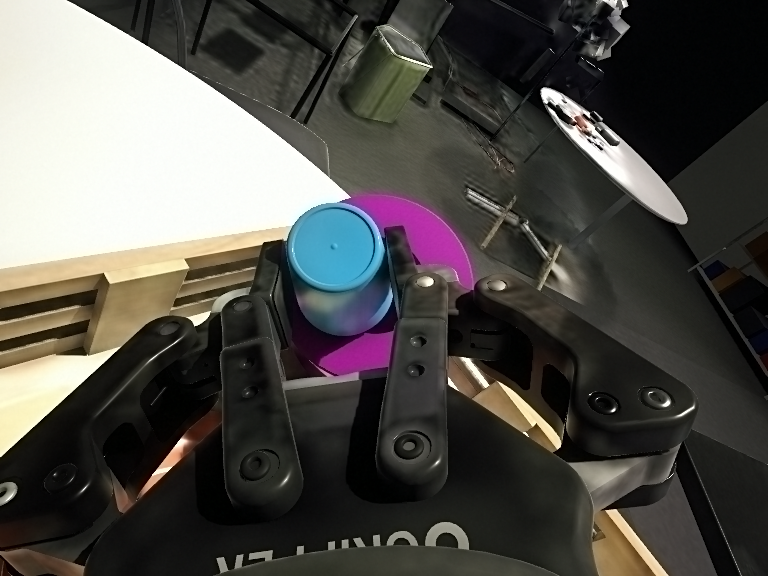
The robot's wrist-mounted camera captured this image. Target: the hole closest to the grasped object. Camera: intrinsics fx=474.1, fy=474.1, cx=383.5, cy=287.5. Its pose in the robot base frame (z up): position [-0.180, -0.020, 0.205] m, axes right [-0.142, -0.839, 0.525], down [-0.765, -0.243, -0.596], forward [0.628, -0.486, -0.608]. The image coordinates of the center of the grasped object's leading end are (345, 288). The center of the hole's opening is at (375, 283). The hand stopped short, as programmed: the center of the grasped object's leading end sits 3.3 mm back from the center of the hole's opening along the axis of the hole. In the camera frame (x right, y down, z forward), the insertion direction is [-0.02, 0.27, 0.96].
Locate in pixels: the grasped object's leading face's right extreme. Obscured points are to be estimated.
(393, 283)

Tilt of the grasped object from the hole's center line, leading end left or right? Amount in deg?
Right, 1 degree

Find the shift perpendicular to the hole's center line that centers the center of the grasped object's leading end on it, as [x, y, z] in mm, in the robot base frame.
[0.8, -10.7, 7.7]

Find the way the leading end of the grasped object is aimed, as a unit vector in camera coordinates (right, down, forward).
[-0.01, 0.25, 0.97]

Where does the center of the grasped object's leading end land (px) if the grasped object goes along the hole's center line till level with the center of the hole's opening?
(345, 290)

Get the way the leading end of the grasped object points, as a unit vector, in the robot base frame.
[0.42, -0.52, -0.74]

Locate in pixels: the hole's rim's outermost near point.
(380, 333)

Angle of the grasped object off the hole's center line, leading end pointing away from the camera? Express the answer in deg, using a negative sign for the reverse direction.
1

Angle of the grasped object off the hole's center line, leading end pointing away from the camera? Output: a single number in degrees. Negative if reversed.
1

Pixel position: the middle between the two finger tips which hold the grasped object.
(338, 254)

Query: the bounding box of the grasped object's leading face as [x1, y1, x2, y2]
[296, 242, 393, 336]

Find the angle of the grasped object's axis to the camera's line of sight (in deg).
15 degrees

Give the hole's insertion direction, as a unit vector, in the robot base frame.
[0.40, -0.52, -0.76]

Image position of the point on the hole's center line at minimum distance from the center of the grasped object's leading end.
(375, 281)

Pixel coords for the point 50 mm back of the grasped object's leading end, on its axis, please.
(334, 249)

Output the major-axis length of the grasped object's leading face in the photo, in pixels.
97 px

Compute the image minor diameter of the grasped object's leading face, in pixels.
93 px

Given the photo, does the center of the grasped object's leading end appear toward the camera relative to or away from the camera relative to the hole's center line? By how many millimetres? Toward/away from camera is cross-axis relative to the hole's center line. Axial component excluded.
Toward, 1 mm

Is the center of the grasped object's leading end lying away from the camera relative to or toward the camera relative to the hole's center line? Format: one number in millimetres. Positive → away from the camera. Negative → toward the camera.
-1
